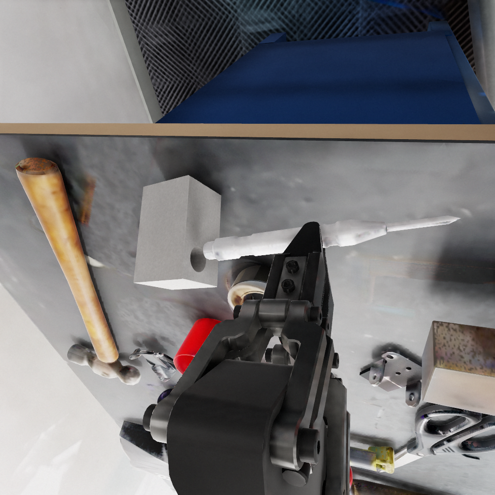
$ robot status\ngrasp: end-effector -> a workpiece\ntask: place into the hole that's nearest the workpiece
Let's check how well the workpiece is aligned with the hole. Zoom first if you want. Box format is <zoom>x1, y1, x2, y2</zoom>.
<zoom>170, 180, 320, 330</zoom>
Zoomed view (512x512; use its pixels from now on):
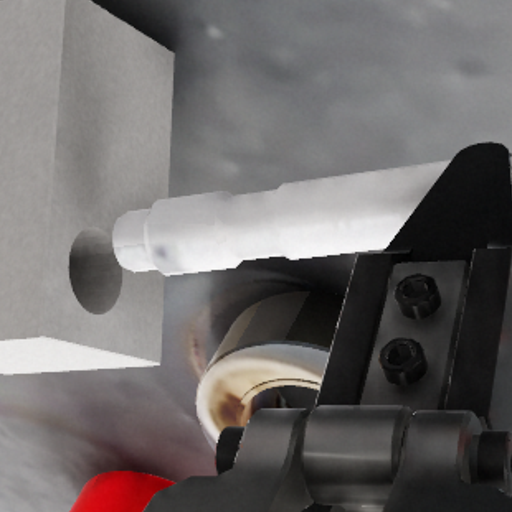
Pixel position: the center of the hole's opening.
[96, 270]
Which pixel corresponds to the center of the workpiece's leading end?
[122, 243]
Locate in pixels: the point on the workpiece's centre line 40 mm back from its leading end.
[352, 213]
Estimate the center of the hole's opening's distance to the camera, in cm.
20.6 cm
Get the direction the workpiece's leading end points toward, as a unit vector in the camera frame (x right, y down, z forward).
[-0.94, 0.12, 0.33]
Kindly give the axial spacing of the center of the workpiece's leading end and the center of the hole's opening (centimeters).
0.8 cm
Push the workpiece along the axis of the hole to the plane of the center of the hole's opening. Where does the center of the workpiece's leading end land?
[86, 247]
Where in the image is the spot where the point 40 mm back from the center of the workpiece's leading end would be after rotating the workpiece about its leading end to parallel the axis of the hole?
[337, 216]
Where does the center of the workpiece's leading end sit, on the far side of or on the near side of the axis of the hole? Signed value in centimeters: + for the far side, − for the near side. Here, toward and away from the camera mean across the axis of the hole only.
-0.2
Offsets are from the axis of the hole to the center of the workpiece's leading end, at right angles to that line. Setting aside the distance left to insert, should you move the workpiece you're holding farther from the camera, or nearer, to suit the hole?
Farther
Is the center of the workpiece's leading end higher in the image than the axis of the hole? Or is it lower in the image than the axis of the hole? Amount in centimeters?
higher, 0.4 cm
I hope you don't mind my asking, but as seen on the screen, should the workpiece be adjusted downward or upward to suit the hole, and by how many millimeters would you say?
Downward, 4 mm
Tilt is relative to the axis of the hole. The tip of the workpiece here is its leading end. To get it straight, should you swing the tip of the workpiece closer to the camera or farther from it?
farther
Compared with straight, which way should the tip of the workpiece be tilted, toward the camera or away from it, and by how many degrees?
Away from the camera, 9.9°
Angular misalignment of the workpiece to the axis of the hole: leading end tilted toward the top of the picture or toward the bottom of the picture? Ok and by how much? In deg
down, 0.5°
